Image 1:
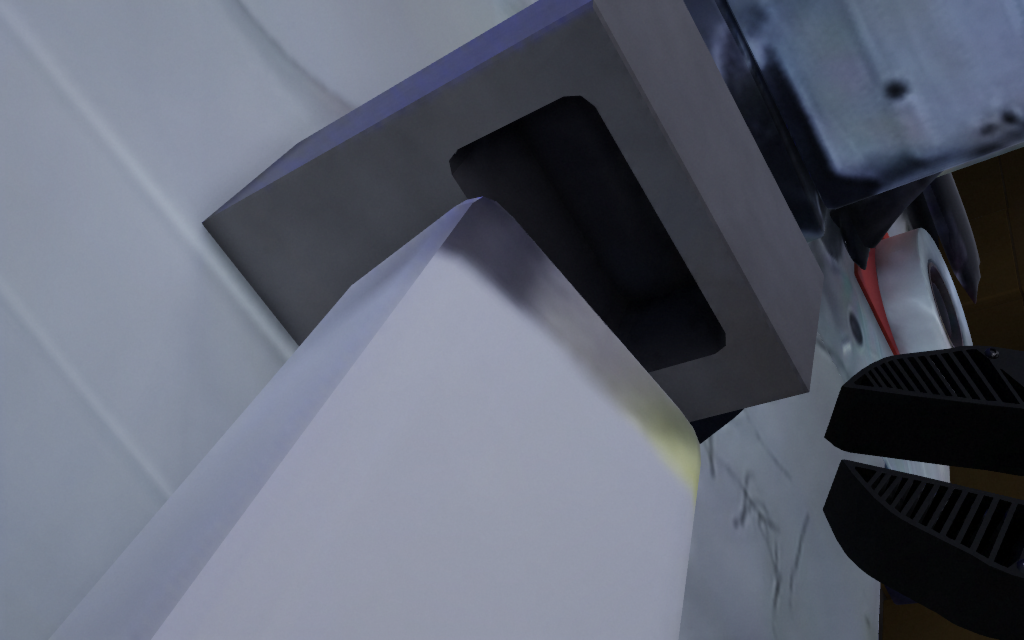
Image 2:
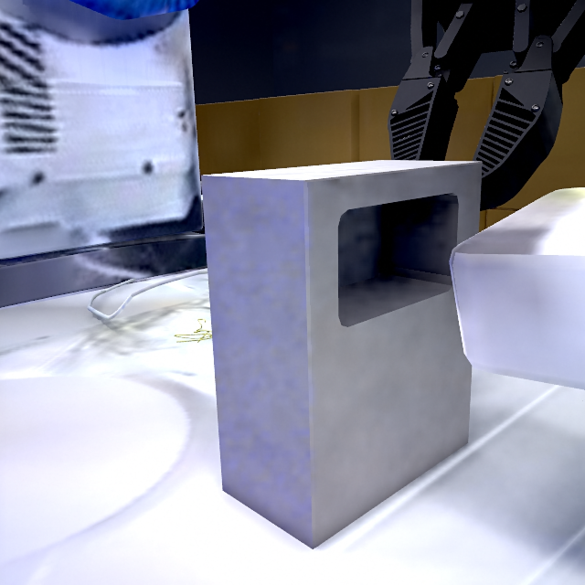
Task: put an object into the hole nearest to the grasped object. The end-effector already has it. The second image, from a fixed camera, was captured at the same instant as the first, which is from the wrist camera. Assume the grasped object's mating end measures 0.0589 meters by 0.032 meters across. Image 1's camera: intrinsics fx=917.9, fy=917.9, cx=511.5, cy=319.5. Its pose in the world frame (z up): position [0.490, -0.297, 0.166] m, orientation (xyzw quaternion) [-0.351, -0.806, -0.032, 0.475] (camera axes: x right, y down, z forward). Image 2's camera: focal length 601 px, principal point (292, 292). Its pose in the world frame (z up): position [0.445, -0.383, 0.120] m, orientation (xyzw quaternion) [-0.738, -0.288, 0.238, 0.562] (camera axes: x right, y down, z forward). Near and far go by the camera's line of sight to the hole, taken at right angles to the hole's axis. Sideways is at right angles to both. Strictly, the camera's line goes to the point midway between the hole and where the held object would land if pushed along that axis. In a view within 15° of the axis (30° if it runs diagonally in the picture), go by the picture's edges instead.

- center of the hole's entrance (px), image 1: (588, 254)
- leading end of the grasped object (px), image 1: (535, 354)
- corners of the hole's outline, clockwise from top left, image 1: (440, 158), (583, 85), (734, 348), (593, 389)
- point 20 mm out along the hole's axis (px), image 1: (559, 310)
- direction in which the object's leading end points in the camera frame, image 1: [0.25, -0.50, 0.83]
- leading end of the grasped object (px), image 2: (505, 272)
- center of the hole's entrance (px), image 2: (404, 255)
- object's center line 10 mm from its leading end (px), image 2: (541, 273)
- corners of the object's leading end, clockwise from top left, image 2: (441, 250), (544, 193), (556, 289), (461, 363)
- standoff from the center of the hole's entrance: 33 mm
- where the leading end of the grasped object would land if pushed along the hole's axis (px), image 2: (403, 256)
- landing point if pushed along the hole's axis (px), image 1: (586, 254)

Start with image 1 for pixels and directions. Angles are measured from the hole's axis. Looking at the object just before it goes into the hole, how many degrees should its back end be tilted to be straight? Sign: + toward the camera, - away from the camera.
-7°

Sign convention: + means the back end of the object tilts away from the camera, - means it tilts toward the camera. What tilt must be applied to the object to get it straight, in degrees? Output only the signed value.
+7

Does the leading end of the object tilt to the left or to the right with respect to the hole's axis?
left

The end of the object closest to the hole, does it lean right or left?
It leans left.

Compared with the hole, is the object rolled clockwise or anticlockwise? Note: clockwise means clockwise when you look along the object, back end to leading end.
anticlockwise
